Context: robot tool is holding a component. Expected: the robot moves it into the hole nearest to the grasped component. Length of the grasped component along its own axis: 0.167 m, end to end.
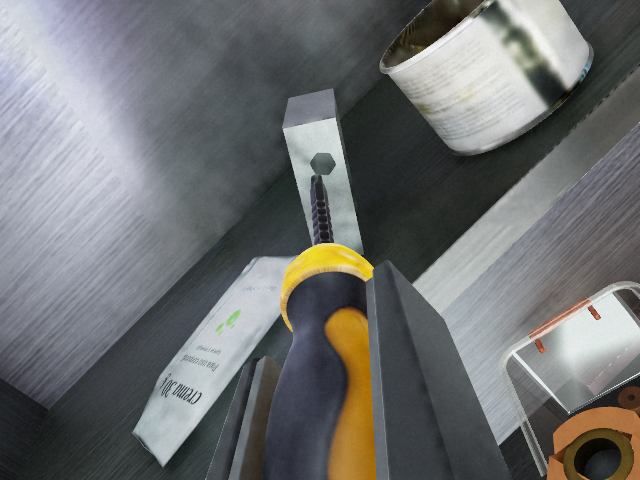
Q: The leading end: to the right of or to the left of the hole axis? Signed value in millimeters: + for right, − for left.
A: -2.4
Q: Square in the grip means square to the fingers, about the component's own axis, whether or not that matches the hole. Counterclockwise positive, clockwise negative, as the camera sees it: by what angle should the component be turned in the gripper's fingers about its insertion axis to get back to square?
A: 29°
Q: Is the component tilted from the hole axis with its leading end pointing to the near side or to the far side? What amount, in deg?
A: 4 deg to the near side
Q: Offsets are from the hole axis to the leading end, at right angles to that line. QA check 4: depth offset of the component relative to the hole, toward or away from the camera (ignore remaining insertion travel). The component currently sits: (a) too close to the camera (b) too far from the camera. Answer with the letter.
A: b
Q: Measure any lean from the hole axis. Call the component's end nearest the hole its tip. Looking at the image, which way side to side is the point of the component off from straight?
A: Left
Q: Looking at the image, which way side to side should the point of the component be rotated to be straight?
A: Right
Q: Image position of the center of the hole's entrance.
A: (322, 163)
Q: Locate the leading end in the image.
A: (316, 175)
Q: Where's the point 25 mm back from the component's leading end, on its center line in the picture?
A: (320, 206)
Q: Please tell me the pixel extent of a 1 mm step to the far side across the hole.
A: 2.5
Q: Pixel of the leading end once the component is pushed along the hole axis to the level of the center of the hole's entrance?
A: (316, 170)
